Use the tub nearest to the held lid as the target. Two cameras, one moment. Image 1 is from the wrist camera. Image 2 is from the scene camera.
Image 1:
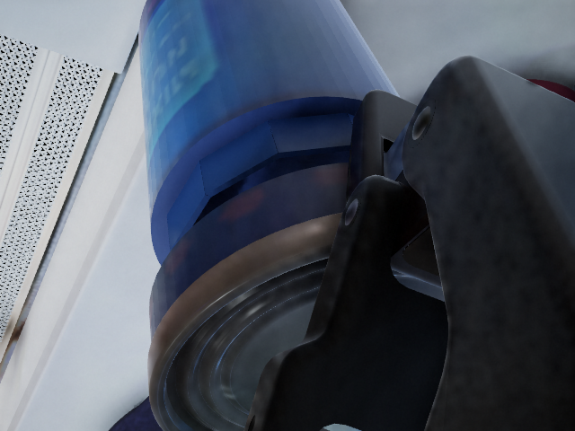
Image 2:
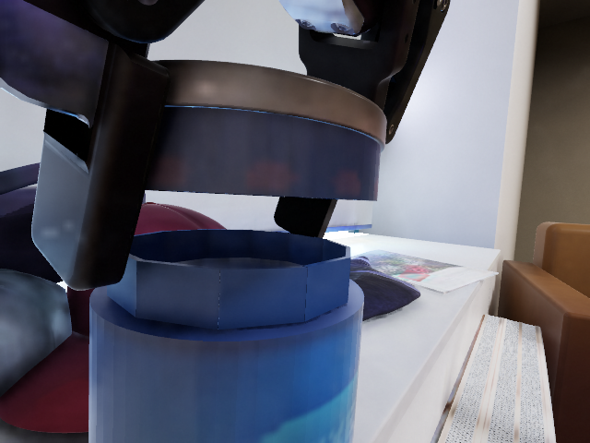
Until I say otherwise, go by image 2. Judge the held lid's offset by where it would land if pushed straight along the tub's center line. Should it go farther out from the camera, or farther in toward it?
Farther out from the camera, 3 mm.
